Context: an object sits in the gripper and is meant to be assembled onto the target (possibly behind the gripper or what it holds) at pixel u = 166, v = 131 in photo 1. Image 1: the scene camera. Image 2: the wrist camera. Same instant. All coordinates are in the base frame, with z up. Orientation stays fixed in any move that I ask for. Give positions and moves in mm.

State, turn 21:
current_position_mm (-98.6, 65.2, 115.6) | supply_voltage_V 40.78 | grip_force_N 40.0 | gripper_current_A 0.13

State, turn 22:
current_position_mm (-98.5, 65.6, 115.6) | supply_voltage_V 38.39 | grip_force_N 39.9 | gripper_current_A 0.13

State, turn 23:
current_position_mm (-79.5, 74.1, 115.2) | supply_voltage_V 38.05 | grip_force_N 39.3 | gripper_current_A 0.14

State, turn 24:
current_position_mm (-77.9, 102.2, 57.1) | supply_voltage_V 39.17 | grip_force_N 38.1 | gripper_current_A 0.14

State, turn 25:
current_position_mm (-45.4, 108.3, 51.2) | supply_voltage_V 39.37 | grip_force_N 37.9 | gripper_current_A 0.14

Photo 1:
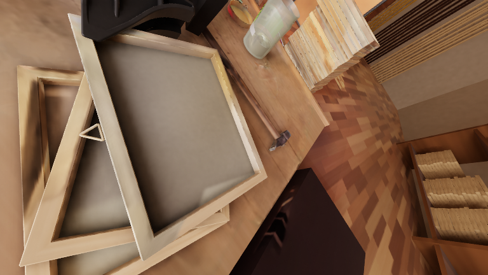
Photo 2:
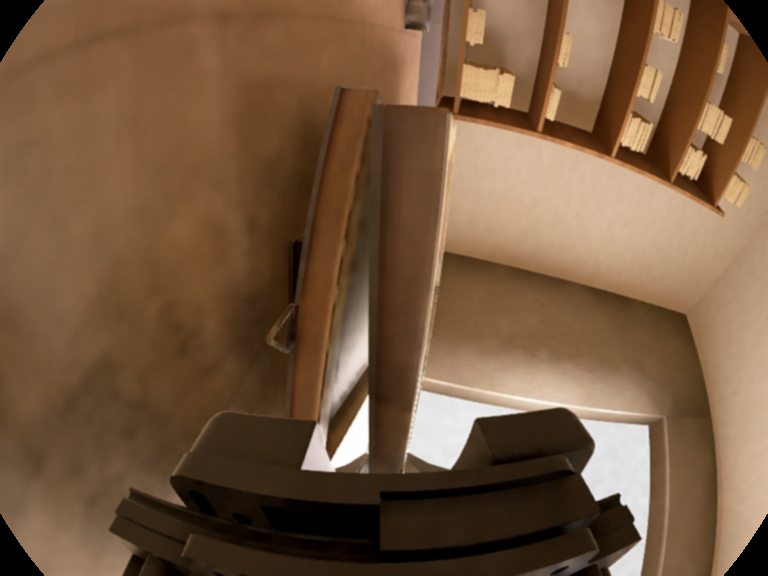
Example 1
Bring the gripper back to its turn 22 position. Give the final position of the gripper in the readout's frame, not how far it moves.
(-98.5, 65.6, 115.6)
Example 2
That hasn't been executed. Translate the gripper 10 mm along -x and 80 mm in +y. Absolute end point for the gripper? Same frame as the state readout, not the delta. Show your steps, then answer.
Now at (-45.4, 108.3, 51.2)
Move by (-10.0, 80.0, 0.0)
x: -45.4 - 10.0 = -55.4
y: 108.3 + 80.0 = 188.3
z: 51.2 + 0.0 = 51.2
So: (-55.4, 188.3, 51.2)
